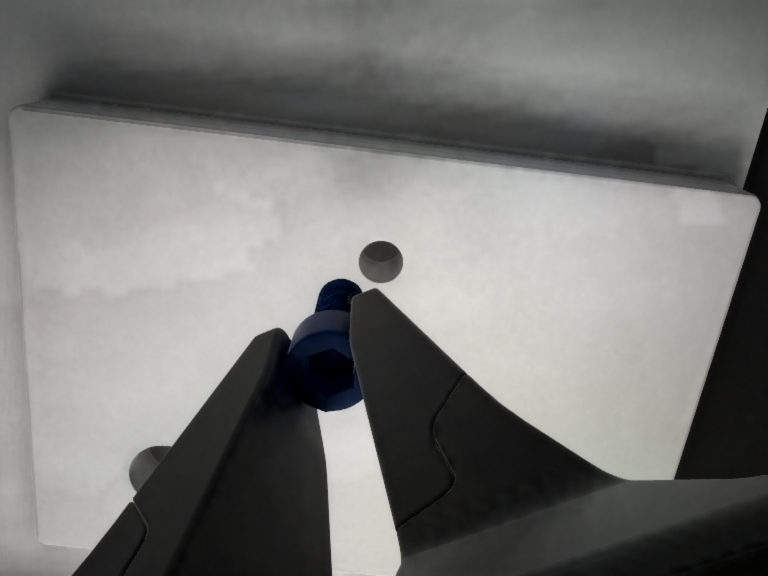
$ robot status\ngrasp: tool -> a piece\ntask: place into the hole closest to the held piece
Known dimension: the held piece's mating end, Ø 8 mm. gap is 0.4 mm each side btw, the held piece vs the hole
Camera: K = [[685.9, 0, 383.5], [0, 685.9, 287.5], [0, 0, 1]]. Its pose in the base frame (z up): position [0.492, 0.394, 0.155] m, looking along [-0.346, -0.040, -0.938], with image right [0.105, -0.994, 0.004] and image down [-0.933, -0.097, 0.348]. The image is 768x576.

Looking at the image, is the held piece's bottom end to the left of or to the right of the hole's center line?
left

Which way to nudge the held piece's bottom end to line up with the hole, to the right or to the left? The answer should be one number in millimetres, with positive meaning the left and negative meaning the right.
-7

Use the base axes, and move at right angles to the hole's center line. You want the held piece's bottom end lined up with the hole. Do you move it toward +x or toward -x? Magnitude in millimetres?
0 mm

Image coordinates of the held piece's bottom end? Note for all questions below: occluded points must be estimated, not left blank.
(341, 299)

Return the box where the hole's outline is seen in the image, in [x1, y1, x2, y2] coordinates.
[359, 241, 402, 282]

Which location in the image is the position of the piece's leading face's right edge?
(364, 300)

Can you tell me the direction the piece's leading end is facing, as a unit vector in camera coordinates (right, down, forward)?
[0.00, -0.34, 0.94]

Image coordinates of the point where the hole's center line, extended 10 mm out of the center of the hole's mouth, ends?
(381, 278)

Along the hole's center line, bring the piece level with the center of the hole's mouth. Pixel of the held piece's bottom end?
(347, 259)

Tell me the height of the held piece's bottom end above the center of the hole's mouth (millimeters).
23 mm

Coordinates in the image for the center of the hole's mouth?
(381, 262)

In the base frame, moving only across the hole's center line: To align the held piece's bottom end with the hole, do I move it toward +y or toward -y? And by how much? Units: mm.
-y, 7 mm

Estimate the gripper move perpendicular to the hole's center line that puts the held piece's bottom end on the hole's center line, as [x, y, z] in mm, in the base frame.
[0.1, -7.0, 0.0]

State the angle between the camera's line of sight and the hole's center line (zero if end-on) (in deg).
18.2°

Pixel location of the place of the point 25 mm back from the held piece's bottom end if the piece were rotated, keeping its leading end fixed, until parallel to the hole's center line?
(331, 362)

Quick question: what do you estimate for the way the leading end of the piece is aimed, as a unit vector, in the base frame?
[-0.01, 0.00, -1.00]

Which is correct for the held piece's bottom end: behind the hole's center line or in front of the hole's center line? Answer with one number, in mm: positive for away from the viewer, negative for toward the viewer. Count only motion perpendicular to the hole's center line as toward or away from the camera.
0

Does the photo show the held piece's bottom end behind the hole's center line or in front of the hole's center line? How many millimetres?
0 mm

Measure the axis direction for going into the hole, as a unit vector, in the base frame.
[0.00, 0.00, -1.00]

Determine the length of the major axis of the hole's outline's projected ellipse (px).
43 px

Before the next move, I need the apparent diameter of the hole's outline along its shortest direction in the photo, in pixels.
41 px
